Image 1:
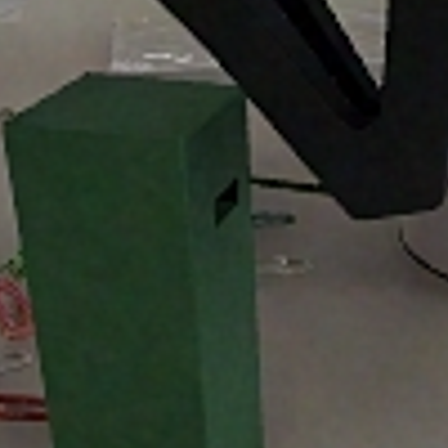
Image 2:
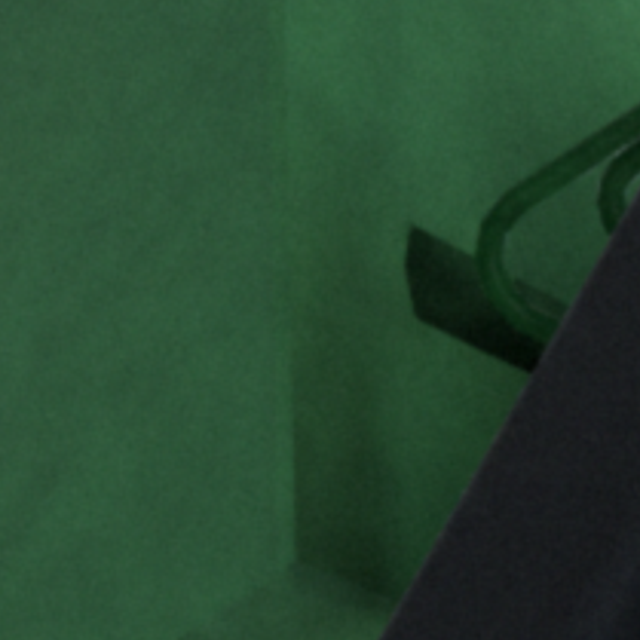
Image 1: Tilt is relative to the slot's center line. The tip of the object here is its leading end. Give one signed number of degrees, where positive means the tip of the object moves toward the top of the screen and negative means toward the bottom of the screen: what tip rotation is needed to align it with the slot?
-2
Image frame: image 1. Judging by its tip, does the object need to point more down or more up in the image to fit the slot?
down
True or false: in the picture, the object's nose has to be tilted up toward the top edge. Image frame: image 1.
False
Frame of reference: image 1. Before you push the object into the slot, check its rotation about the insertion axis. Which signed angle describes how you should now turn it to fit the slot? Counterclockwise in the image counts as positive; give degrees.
+27°
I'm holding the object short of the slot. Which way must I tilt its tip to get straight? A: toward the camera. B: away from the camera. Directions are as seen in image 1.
A
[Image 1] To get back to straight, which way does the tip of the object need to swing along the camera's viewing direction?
Toward the camera
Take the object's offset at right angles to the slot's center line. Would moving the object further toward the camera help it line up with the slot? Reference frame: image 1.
Yes
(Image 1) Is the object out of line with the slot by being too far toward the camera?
No
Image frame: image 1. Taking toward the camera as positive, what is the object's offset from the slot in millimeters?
-1.9 mm
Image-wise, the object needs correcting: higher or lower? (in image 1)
Lower
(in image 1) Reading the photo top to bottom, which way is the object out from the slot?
Toward the top
